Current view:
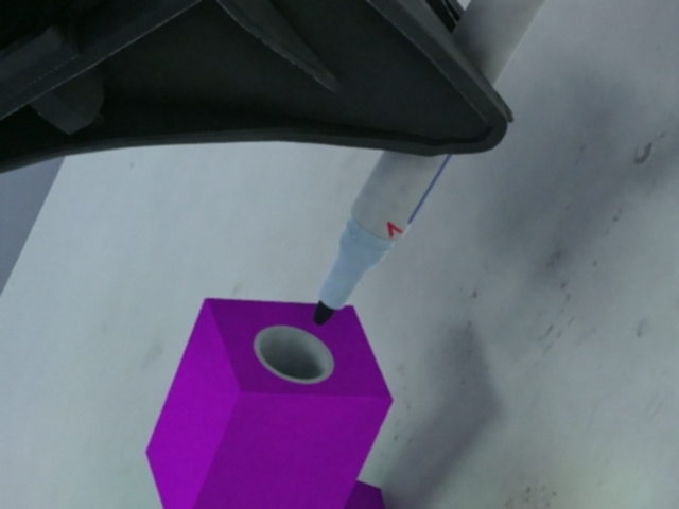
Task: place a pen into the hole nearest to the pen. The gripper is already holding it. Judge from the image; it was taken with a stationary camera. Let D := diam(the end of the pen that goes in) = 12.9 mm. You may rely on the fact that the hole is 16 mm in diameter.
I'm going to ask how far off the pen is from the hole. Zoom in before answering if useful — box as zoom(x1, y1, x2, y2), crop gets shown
zoom(220, 150, 540, 470)
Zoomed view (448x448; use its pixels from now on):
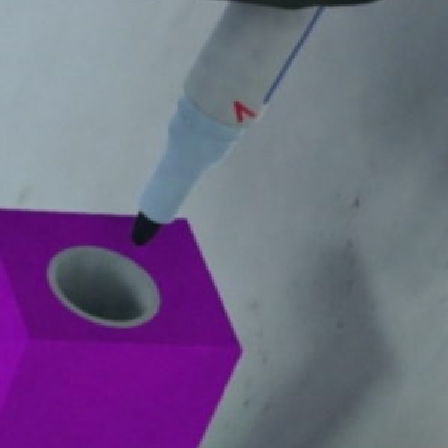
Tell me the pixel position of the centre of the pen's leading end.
[135, 243]
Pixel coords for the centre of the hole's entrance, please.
[103, 286]
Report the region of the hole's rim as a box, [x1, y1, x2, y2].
[55, 252, 151, 321]
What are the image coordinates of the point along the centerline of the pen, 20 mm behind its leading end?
[189, 152]
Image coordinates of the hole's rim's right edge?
[150, 306]
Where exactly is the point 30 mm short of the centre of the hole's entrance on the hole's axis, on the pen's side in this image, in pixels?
[163, 144]
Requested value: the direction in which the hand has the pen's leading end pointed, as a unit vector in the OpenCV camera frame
[-0.42, 0.72, 0.55]
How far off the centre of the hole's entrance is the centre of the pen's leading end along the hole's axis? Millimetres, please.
9 mm
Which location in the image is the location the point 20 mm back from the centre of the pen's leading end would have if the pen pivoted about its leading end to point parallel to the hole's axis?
[176, 148]
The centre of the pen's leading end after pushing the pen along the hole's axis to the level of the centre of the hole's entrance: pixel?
[117, 286]
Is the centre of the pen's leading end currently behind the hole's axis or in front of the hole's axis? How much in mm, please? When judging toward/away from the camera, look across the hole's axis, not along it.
behind, 1 mm
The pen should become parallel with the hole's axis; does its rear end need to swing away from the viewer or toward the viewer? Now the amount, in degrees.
toward, 2 degrees
